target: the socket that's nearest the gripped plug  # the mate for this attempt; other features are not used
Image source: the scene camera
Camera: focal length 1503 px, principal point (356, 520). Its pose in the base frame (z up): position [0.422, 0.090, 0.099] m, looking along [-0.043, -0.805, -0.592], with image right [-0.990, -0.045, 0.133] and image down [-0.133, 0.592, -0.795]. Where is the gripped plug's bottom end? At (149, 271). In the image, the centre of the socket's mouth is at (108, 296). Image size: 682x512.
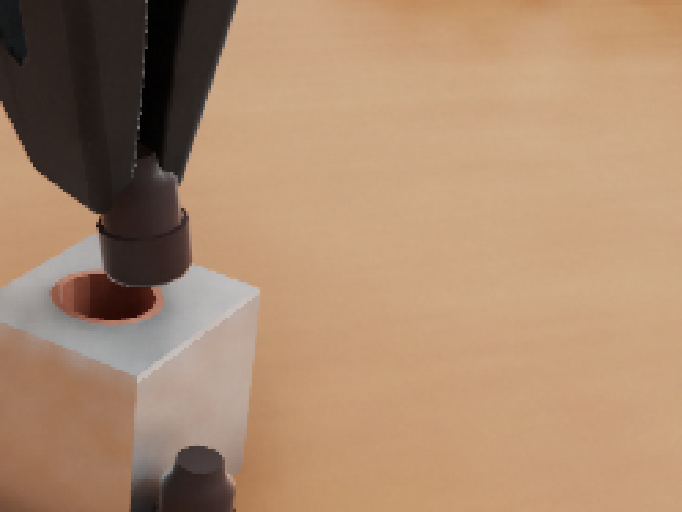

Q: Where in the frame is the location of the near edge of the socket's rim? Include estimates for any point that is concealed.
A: (106, 320)
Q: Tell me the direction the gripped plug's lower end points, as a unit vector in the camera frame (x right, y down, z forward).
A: [0.04, 0.79, 0.61]
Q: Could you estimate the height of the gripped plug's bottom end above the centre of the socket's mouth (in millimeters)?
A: 3.3
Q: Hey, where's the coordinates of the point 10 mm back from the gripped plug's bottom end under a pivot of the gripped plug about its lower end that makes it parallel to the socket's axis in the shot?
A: (154, 178)
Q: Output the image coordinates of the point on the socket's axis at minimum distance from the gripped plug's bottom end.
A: (109, 267)
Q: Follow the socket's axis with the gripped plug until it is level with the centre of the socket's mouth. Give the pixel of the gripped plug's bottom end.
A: (147, 300)
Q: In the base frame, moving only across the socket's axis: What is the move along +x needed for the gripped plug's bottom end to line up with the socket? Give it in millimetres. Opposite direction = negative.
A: +4.0
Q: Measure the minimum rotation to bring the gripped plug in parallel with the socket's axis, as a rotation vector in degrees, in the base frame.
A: [1, -10, 0]
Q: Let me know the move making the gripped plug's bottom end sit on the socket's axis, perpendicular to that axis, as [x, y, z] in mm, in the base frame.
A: [4.0, 0.3, 0.0]
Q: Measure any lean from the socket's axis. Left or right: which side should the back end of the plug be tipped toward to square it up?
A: Right
